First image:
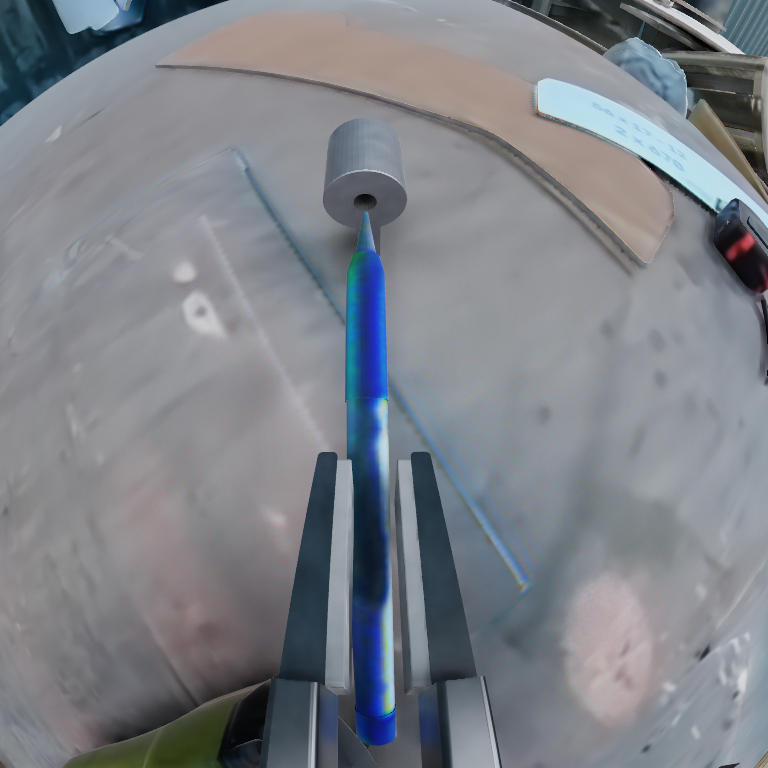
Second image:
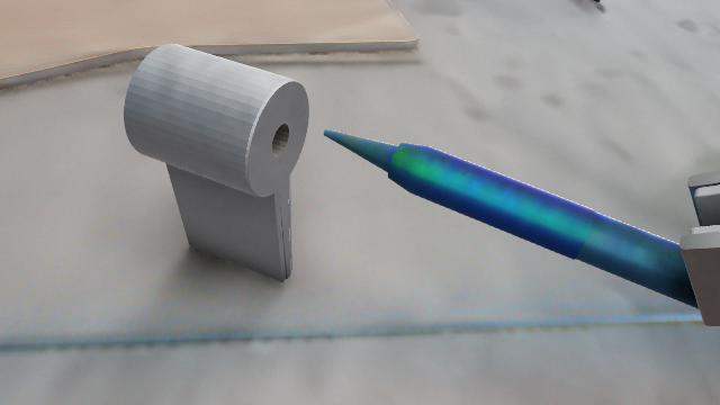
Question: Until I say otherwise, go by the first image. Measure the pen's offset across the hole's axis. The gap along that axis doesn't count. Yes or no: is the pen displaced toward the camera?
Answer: Yes
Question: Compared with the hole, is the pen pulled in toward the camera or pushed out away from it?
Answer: Pulled in
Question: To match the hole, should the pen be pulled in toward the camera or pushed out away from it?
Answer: Pushed out
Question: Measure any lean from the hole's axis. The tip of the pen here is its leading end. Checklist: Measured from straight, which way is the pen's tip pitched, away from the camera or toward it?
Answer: The tip is pitched 4° toward the camera.
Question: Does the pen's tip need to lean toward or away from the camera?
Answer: It needs to lean away from the camera.
